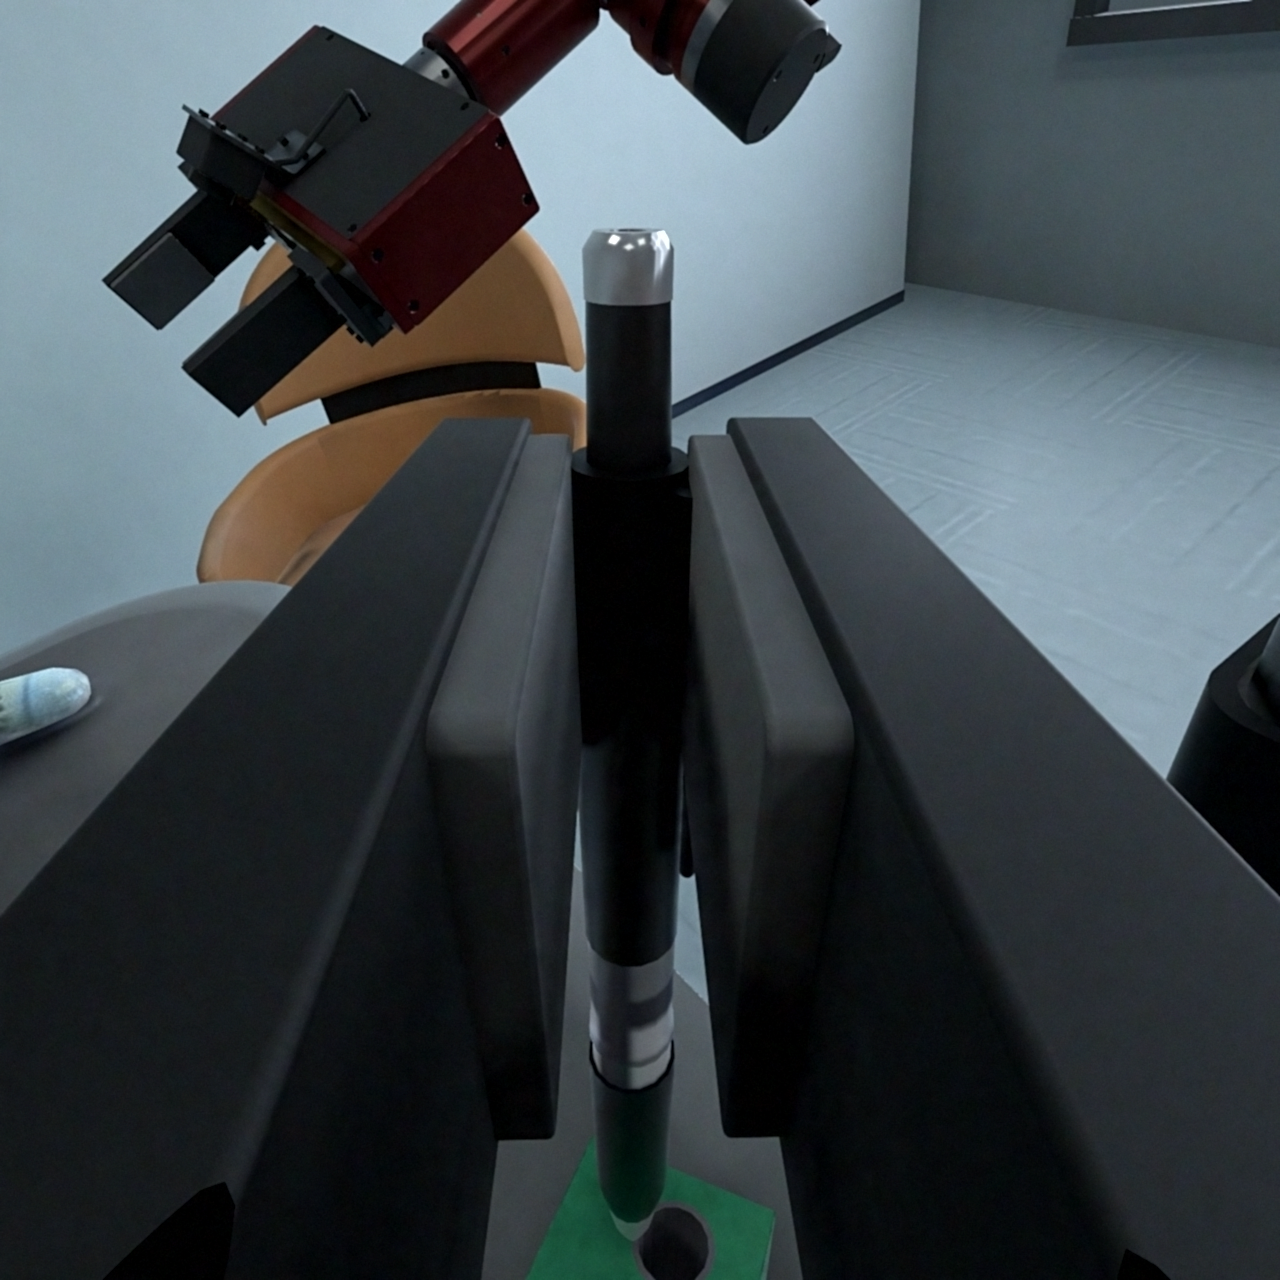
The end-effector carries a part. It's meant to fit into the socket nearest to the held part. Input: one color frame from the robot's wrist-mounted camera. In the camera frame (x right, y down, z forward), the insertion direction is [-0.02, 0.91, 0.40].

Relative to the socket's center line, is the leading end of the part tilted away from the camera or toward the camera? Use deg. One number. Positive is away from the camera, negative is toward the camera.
8
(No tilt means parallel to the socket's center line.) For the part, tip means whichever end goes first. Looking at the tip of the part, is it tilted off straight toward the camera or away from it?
Away
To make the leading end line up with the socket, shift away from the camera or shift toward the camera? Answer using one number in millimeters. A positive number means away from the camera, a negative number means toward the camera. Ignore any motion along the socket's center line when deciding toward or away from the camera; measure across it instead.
0.9
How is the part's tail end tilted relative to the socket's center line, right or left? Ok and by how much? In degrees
0 degrees
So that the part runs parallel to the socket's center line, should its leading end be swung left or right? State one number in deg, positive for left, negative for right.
0
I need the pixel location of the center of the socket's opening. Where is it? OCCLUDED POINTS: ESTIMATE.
[673, 1244]
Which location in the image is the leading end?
[632, 1232]
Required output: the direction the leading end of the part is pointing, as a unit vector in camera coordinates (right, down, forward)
[0.00, 0.85, 0.53]
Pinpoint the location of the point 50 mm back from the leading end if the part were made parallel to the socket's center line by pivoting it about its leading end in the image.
[638, 1010]
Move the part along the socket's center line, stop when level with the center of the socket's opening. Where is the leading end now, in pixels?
[632, 1247]
